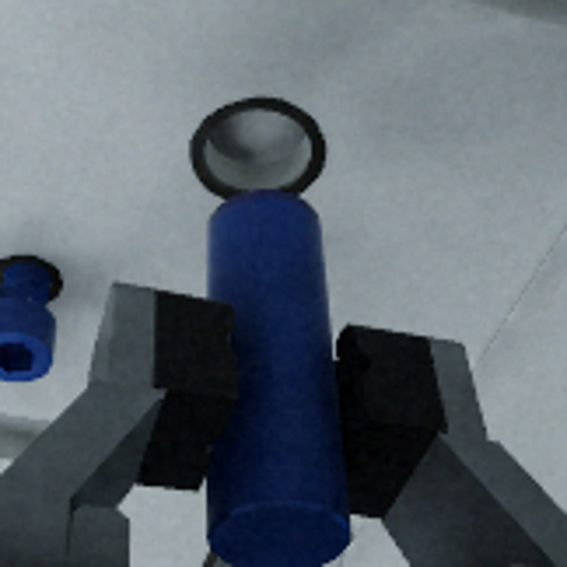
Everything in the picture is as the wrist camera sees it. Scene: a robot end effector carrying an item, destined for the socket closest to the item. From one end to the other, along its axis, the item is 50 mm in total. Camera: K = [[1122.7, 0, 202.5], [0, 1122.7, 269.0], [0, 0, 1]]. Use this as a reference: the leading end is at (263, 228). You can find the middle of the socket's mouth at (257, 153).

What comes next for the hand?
Swing the item's back end 3 degrees toward the camera, pivoting on its leading end. Move the item 5.0 mm away from the camera. Then slide it straight in.
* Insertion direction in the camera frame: [0.01, -0.70, 0.72]
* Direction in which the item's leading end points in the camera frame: [0.00, -0.73, 0.68]
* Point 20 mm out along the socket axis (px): (261, 238)
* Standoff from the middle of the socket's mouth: 23.4 mm
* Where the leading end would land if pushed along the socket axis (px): (259, 128)
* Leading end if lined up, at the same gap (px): (262, 254)
